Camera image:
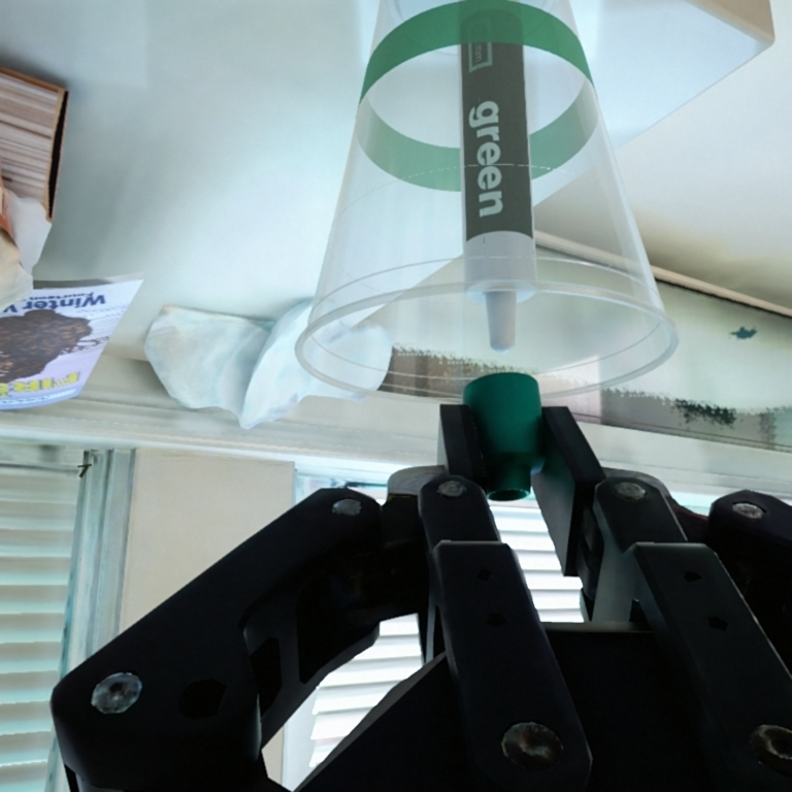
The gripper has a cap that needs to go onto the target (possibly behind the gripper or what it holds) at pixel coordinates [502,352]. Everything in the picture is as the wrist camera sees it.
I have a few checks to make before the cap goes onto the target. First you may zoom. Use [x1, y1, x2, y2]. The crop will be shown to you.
[390, 300, 610, 520]
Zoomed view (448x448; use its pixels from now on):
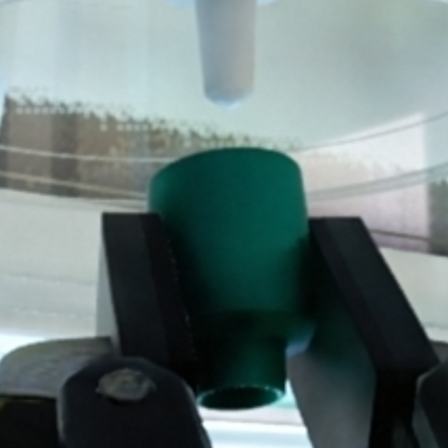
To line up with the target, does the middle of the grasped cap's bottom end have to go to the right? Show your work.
Leading end at (223, 177), target at (229, 106)
Gap along the axis ≈ 8.4 mm
Pushed straight on, it lands at (220, 109)
Its miss has a component of 8.6 px to the left
Scale that way ≈ 8.48 px/mm
Offset = 8.6 / 8.48 = 1.0 mm
Answer: yes
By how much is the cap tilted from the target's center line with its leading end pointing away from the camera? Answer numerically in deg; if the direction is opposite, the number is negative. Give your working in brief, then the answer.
If it were straight, the cap would be seen about 75° from end-on
It's seen about 63° from end-on
Its tail end leans 75 - 63 = 12° nearer to the camera, so its leading end points further from the camera
Answer: 12
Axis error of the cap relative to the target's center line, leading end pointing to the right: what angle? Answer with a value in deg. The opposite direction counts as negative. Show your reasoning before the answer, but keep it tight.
Leading end at (223, 177)
20 mm back along its center line: (234, 337)
If it were straight, that would be at (229, 346)
The difference has a component of 5.6 px to the right
At about 8.91 px/mm, that's 5.6 / 8.91 = 0.6 mm
Its tail end leans asin(0.6 / 20) = 2° that way, so its leading end points to the left
Answer: -2
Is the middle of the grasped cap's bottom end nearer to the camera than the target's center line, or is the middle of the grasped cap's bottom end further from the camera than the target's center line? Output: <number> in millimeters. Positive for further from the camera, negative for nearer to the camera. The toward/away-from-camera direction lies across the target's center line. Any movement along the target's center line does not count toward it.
1.2
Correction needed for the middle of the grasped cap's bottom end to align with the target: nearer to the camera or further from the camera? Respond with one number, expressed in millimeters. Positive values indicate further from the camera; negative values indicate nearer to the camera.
-1.2
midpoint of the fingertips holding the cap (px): (223, 290)
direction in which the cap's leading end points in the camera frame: [0.00, -0.90, 0.44]
